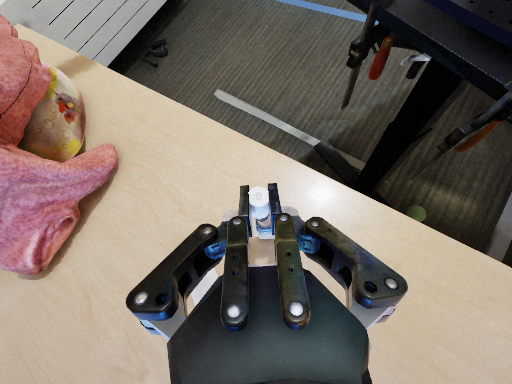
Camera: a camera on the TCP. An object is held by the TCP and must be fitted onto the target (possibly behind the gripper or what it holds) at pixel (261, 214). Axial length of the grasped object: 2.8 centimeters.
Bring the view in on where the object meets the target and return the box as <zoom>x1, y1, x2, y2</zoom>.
<zoom>200, 160, 300, 260</zoom>
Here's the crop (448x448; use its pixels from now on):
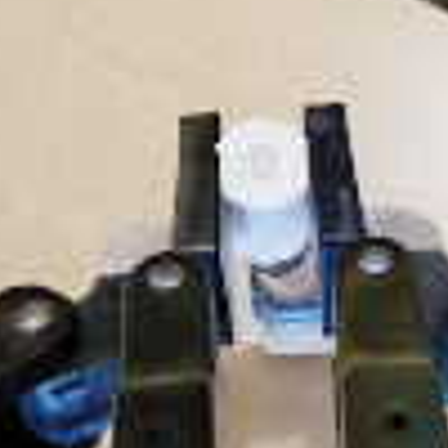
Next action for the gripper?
Tilt the object's tail end 8.0° to the left and 5.5° toward the bottom of the picture, pivoting on its leading end. Shift the object 3.7 mm toward the bottom of the picture. Then push it straight on.
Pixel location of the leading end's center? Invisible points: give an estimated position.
(267, 218)
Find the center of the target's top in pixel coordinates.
(275, 243)
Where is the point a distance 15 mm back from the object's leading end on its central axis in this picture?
(265, 190)
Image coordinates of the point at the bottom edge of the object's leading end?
(267, 263)
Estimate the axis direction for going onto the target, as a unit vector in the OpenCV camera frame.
[0.18, 0.31, 0.93]
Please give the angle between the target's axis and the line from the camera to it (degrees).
15.7
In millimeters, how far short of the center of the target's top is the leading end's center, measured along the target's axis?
Can't tell exactly at this size: probably 0 to 10 mm. A closer look would settle it.
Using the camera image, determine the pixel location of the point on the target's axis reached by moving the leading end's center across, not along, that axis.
(271, 237)
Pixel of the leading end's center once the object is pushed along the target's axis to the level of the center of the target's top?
(272, 224)
